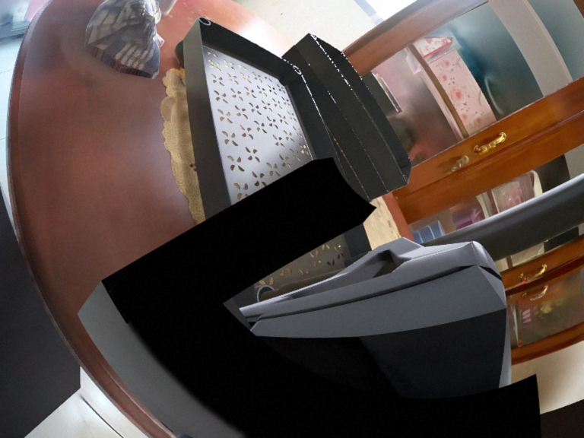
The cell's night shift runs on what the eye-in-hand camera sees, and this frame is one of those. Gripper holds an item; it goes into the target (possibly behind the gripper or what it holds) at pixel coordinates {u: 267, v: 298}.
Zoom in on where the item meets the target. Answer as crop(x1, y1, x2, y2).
crop(220, 250, 320, 350)
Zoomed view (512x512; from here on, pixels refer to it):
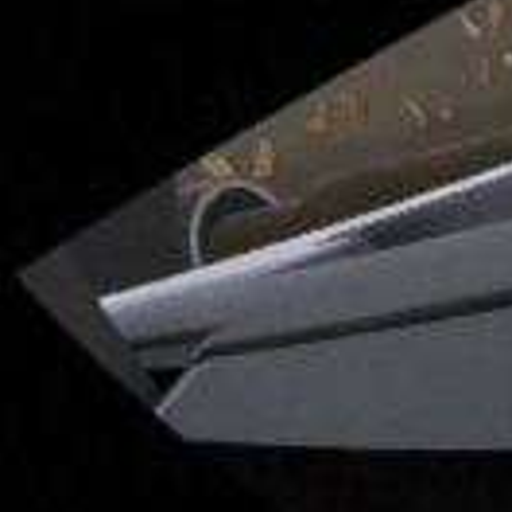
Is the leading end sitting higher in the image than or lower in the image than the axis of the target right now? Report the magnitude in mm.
lower, 3 mm
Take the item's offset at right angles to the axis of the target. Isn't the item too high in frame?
No
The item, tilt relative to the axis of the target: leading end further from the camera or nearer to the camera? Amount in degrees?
0°
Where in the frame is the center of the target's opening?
(244, 246)
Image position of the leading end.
(243, 269)
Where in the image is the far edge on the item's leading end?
(283, 260)
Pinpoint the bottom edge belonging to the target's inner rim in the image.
(256, 301)
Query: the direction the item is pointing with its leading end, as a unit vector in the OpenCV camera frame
[-0.72, 0.35, 0.60]
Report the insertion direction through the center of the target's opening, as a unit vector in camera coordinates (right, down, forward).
[-0.71, 0.36, 0.60]
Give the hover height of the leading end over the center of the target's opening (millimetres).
1 mm
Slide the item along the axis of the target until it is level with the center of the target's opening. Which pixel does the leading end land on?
(236, 270)
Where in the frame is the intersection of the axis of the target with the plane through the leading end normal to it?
(251, 244)
